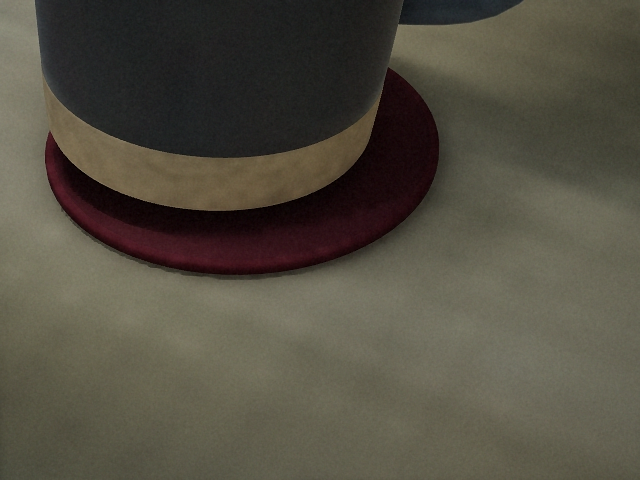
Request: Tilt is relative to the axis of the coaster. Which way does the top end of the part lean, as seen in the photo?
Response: Right
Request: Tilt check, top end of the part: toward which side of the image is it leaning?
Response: Right
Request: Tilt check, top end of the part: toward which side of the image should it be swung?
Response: Left
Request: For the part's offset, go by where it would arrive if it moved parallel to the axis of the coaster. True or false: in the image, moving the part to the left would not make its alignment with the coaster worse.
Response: False
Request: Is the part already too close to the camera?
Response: No
